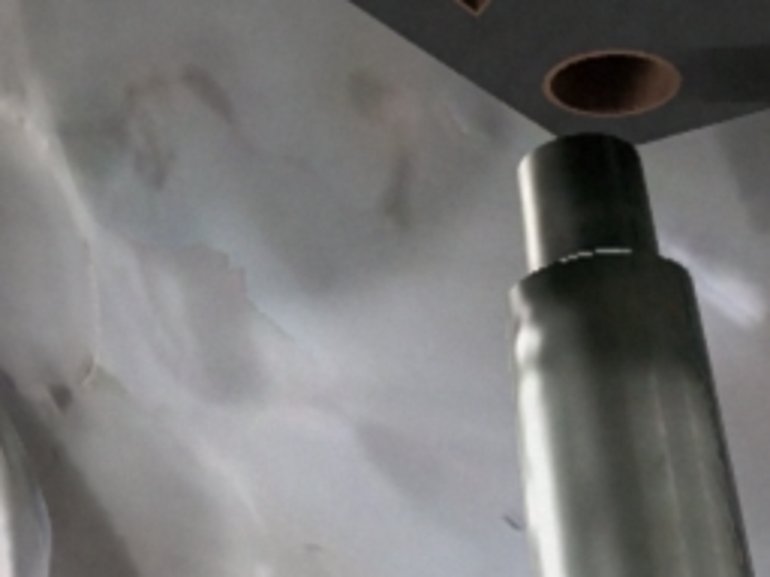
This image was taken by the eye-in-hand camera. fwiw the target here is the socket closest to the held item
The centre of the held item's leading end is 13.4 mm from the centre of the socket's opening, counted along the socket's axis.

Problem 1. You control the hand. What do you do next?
Swing the held item's rear end 6 deg to the left and 11 deg further from the camera, pivoting on its leading end. Shift the held item 4.8 mm to the right and 1.5 mm further from the camera. Then slide it straight in.
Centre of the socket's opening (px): (612, 85)
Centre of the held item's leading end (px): (579, 170)
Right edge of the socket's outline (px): (674, 83)
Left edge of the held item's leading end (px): (517, 178)
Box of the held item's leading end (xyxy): [517, 132, 641, 204]
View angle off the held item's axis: 56 deg
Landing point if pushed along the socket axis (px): (577, 81)
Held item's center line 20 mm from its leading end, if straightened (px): (583, 318)
